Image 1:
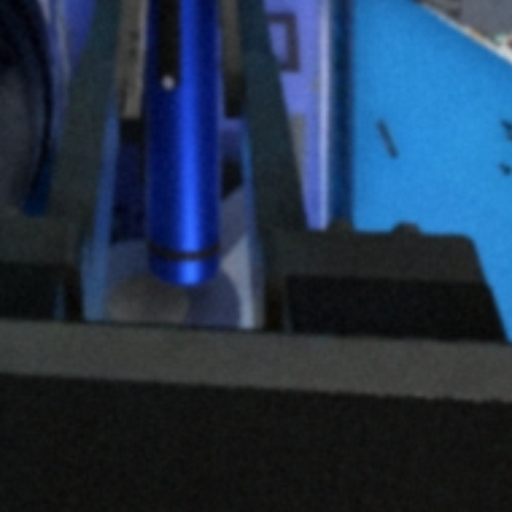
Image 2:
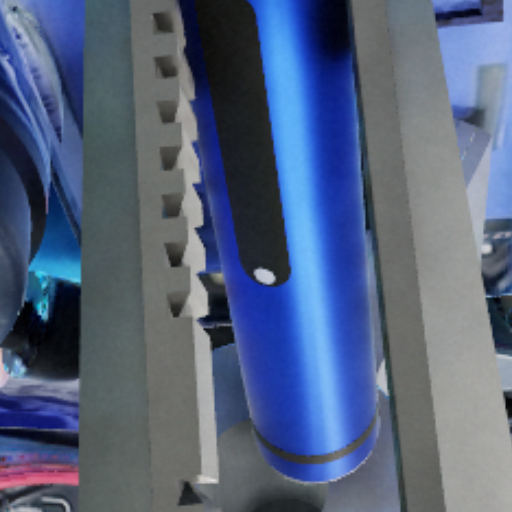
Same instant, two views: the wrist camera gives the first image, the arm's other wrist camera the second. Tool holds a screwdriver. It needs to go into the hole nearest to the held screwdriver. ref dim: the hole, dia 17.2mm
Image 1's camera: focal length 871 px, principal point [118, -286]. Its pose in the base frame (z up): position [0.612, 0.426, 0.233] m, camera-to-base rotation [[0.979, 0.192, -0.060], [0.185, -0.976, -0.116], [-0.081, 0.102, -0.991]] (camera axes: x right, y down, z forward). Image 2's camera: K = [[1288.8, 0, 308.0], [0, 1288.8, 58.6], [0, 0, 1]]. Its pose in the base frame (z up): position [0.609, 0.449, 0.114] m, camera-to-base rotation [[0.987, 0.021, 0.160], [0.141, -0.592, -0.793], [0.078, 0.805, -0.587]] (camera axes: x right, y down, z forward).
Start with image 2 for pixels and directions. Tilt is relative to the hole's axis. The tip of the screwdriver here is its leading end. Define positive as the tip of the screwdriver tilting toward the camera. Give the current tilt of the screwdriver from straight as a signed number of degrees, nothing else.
13
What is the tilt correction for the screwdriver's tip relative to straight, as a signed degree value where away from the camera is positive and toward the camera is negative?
+13°
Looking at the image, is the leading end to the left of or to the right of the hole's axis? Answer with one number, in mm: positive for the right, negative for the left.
+8
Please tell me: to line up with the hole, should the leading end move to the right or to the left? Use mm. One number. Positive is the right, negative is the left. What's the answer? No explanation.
-8
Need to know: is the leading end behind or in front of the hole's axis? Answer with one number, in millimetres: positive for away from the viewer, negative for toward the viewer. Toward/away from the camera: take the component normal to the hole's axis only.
+3
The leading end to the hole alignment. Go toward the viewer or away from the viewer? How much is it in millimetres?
toward, 3 mm
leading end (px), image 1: [184, 271]
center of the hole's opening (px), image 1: [148, 302]
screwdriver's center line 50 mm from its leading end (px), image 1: [182, 35]
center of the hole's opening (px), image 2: [263, 480]
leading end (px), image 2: [317, 432]
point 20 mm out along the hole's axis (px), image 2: [247, 426]
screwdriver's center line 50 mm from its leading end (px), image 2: [282, 166]
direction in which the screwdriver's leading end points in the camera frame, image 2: [0.08, 0.75, 0.66]
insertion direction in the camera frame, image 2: [0.07, 0.58, 0.81]
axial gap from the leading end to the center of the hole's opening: 4 mm
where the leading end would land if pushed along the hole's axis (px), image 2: [319, 443]
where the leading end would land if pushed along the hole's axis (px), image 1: [184, 289]
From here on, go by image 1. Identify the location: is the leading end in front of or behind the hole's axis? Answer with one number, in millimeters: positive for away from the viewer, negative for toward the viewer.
+4
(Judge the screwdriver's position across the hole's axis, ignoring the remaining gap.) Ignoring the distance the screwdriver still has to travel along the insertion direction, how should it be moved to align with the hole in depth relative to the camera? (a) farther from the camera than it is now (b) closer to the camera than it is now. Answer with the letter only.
b
